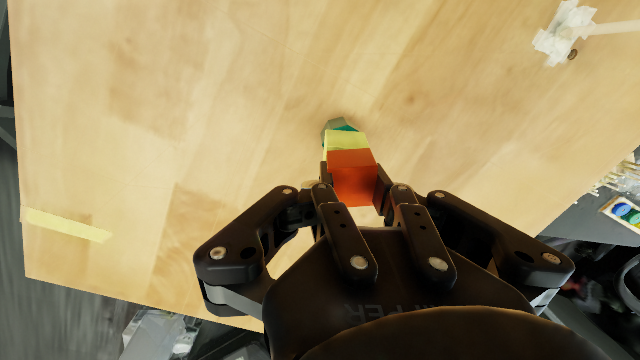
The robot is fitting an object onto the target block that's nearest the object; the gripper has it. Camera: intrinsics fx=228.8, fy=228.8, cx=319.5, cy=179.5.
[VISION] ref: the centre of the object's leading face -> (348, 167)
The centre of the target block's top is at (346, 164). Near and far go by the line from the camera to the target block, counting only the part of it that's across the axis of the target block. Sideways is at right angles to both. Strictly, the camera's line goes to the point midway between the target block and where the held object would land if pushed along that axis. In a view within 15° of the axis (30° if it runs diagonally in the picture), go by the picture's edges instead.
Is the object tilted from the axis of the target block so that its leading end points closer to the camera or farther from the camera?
Closer

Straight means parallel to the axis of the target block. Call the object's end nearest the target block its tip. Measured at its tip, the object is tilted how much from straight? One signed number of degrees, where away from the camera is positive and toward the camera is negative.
-5°

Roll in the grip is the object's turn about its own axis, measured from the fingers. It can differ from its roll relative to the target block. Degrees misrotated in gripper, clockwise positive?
-7°

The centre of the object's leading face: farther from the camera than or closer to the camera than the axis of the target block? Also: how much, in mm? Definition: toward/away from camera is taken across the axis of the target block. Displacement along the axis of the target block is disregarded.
0 mm

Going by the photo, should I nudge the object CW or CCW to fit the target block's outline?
Nudge it 9° CW.

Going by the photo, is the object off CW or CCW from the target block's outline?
It's off 9° CCW.

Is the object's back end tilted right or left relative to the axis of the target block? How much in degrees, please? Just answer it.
Left, 3 degrees

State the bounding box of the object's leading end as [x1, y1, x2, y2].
[326, 146, 370, 186]

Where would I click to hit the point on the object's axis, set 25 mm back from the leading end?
(353, 185)

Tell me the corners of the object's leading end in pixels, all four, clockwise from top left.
(326, 150), (370, 146), (368, 183), (328, 186)

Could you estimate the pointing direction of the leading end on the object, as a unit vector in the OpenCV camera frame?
[-0.03, -0.54, 0.84]

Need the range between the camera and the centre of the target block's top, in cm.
18.3 cm

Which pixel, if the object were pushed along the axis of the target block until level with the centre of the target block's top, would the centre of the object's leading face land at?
(347, 164)

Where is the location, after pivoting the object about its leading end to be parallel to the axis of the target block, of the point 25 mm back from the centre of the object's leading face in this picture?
(354, 182)

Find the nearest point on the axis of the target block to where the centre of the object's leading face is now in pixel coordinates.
(347, 167)

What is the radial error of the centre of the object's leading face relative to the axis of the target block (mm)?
0 mm
